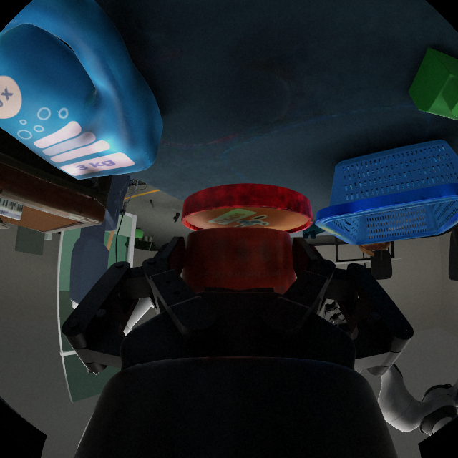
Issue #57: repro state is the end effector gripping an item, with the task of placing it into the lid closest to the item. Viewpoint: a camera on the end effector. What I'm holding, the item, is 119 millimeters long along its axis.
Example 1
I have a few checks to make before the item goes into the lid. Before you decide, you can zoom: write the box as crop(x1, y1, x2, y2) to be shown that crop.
crop(120, 130, 380, 390)
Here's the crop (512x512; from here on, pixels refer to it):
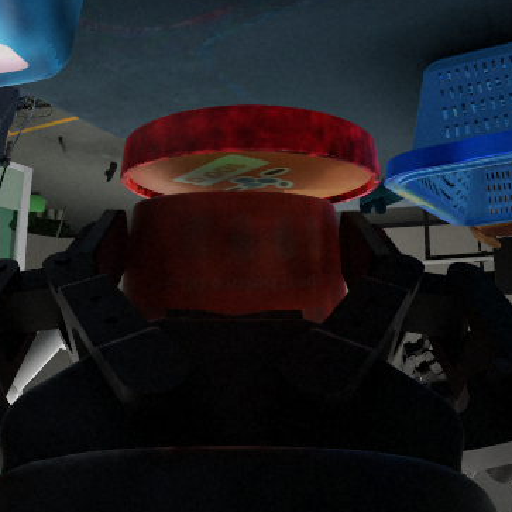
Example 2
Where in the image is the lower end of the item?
(233, 208)
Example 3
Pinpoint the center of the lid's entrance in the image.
(250, 189)
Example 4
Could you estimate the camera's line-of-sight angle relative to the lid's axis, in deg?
77 deg
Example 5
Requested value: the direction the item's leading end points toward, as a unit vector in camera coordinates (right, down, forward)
[0.01, -0.98, 0.17]
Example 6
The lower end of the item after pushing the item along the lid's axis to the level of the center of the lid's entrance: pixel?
(234, 183)
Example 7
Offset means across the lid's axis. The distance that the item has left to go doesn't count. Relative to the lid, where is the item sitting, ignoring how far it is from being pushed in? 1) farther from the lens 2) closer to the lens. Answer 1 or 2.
2
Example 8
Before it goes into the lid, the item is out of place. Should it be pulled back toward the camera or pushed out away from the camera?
Pushed out
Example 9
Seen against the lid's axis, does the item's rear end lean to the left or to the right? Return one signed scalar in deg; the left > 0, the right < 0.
-1
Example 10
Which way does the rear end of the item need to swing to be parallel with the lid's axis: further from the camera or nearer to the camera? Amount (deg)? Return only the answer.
nearer, 2 deg
